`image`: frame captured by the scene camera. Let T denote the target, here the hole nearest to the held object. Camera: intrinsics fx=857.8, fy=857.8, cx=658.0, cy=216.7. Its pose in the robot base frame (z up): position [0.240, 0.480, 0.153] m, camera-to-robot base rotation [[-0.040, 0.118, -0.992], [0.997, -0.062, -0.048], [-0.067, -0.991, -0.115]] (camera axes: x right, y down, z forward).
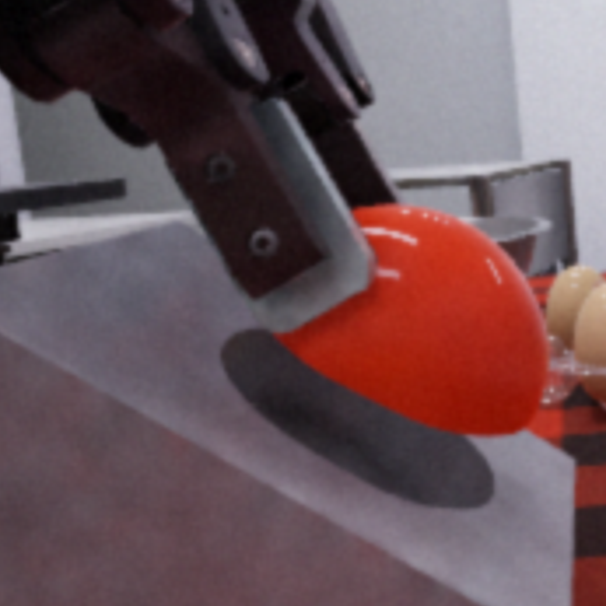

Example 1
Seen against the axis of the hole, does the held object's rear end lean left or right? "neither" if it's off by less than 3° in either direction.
left
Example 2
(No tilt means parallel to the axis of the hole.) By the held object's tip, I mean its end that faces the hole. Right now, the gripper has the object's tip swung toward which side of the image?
Right
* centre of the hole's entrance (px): (364, 417)
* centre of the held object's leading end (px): (397, 353)
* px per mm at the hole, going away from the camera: 2.1
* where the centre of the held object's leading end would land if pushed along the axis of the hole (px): (356, 416)
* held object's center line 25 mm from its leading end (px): (454, 249)
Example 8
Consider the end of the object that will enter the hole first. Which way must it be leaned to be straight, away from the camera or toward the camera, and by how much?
Toward the camera, 7°
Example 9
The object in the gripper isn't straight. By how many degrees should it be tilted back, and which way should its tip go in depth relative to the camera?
7°, tip toward the camera
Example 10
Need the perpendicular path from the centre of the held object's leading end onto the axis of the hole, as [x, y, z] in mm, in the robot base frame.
[-1.9, 0.9, -0.9]
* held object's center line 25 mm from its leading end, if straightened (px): (465, 250)
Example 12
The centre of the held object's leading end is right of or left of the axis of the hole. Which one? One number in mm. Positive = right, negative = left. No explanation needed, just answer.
-1.5
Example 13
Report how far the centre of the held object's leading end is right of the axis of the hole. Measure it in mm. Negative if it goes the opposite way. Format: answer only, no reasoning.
-1.5
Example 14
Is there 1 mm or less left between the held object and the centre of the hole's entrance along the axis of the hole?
no
